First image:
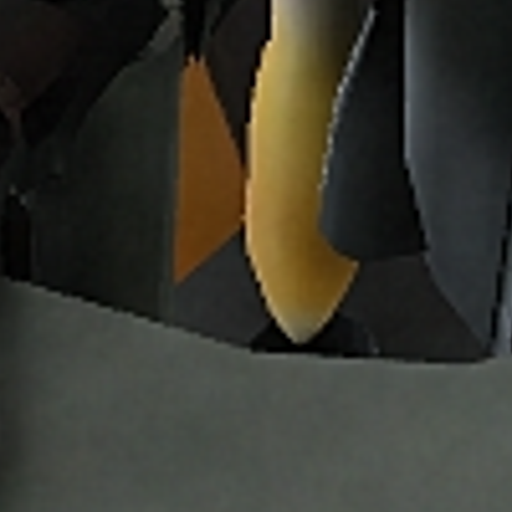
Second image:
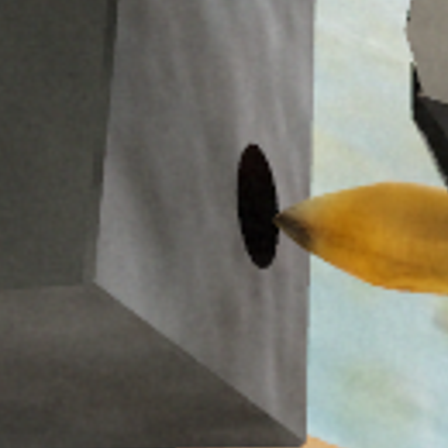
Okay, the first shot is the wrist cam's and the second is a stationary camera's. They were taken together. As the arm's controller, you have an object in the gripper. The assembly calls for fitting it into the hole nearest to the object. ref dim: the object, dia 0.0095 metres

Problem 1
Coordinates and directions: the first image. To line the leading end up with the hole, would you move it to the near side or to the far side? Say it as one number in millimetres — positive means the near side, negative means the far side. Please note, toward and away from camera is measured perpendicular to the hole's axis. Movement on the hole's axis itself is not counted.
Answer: 2
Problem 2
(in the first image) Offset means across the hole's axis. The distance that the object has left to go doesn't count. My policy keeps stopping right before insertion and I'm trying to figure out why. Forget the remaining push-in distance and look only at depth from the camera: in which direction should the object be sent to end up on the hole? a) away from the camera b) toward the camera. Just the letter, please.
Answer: b
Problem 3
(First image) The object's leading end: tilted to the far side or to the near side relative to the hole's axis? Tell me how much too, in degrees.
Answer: Near side, 7°
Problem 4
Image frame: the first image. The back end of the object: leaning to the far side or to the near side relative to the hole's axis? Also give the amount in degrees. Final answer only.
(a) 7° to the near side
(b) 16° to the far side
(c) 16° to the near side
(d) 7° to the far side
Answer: d
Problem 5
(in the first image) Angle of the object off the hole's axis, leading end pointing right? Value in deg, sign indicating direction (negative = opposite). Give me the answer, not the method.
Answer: -12
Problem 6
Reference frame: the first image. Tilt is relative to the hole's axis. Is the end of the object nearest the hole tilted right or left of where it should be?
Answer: left
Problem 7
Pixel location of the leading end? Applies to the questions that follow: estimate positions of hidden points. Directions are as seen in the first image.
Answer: (299, 344)
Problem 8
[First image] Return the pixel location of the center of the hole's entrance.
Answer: (309, 365)
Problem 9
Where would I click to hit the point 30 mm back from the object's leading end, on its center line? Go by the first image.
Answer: (315, 42)
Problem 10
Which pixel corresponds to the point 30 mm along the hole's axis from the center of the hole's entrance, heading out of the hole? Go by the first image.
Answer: (251, 107)
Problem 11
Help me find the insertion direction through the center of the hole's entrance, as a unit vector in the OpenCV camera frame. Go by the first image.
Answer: [0.13, 0.73, 0.67]
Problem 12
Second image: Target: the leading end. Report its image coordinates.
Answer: (272, 218)
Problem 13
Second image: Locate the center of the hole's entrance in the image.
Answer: (258, 206)
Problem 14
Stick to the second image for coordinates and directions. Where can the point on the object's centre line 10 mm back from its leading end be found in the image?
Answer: (375, 233)
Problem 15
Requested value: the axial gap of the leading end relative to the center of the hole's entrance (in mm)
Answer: 1 mm
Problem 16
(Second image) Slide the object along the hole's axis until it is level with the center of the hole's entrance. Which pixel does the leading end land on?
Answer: (264, 219)
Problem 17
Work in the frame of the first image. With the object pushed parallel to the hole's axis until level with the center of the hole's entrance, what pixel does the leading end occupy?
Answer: (301, 350)
